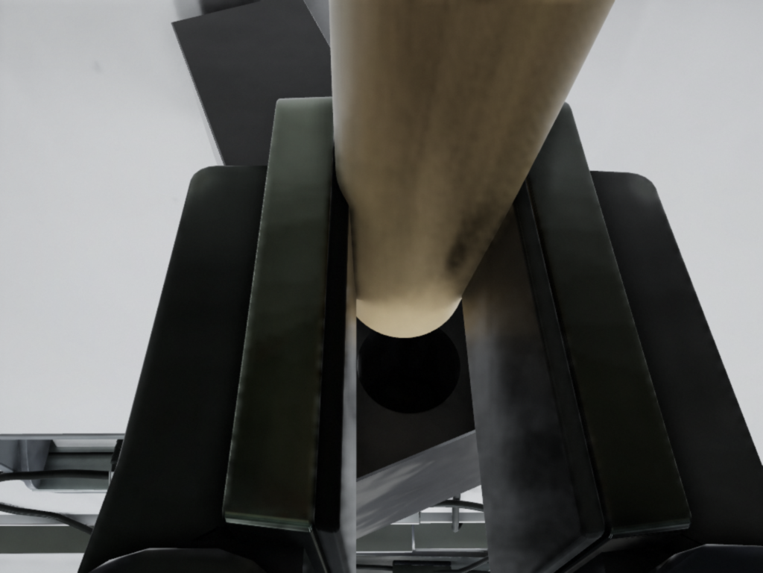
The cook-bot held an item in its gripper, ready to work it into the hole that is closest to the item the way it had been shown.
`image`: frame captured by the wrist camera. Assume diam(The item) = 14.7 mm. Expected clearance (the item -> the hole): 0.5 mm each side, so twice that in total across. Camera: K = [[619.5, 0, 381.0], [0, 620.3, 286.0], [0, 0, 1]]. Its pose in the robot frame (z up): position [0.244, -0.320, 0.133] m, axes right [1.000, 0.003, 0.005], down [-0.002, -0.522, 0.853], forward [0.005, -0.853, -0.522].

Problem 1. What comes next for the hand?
Tilt the item's back end 3 degrees to the left and 15 degrees further from the camera, pivoting on its leading end. Shift the item 1.6 mm to the right and 0.8 mm nearer to the camera. Then guide it straight in.
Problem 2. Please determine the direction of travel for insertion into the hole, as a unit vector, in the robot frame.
[0.00, -1.00, 0.00]
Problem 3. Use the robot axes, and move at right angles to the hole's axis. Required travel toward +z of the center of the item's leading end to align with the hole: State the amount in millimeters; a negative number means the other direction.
1.0
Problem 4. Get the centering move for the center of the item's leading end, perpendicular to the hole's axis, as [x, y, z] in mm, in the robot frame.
[1.6, 0.0, 1.0]
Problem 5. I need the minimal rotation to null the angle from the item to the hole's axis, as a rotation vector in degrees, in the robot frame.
[-16, 0, 1]
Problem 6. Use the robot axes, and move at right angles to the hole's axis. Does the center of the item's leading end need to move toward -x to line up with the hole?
no
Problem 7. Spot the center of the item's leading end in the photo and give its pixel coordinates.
[403, 277]
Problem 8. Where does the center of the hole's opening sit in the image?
[408, 363]
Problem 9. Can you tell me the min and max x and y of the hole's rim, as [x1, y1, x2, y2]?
[357, 318, 460, 413]
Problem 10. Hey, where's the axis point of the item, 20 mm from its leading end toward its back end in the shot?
[417, 213]
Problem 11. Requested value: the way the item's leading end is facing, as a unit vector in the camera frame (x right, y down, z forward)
[-0.03, 0.27, 0.96]
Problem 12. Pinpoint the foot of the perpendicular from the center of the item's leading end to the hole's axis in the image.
[416, 284]
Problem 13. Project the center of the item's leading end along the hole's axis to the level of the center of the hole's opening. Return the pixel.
[398, 358]
